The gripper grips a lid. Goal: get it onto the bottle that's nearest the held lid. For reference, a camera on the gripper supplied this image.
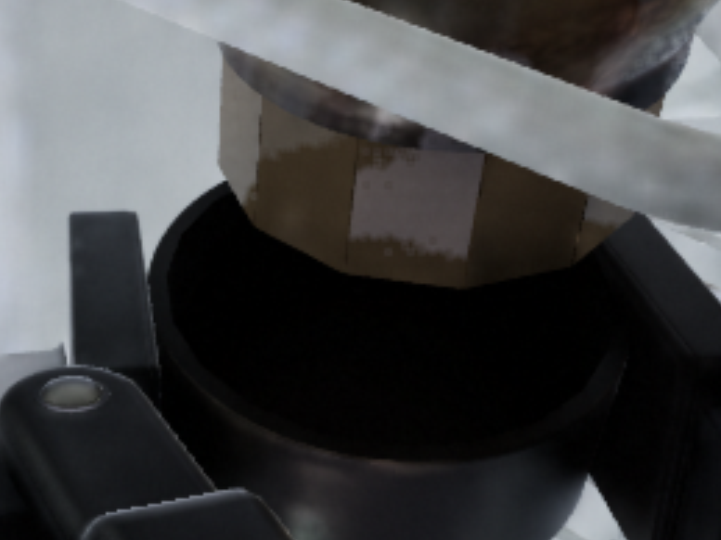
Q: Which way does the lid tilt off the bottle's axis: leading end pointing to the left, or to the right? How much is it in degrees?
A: 2 deg right

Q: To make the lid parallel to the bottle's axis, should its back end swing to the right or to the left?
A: Right

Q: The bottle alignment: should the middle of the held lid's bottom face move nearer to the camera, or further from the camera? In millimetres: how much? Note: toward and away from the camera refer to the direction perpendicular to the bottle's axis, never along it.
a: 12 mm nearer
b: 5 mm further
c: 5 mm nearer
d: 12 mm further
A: d

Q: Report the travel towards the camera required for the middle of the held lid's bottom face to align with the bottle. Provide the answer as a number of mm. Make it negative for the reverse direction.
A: -12

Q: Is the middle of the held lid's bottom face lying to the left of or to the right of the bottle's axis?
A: Left

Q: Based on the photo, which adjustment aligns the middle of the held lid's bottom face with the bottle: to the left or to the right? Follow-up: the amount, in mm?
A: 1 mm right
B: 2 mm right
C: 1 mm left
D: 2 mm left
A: B

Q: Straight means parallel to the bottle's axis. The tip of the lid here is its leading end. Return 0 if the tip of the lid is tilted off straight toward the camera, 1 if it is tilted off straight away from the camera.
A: 0

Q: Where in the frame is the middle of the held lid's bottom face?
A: (385, 289)

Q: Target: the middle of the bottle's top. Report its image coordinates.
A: (426, 160)

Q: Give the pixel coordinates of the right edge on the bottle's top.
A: (641, 180)

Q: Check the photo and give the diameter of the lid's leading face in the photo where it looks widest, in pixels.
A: 488

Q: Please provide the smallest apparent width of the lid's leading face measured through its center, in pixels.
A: 313

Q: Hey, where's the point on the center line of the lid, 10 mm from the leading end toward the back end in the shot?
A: (371, 369)

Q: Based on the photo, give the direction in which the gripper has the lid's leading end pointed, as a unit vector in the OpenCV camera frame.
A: [-0.02, -0.69, -0.72]

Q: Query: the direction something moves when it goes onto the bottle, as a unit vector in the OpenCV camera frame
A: [-0.05, -0.72, -0.69]

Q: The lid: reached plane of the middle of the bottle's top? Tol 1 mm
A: No

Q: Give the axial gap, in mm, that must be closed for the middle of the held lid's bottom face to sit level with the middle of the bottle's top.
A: 7 mm

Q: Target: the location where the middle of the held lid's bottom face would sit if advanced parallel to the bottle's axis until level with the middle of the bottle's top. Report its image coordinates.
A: (393, 232)
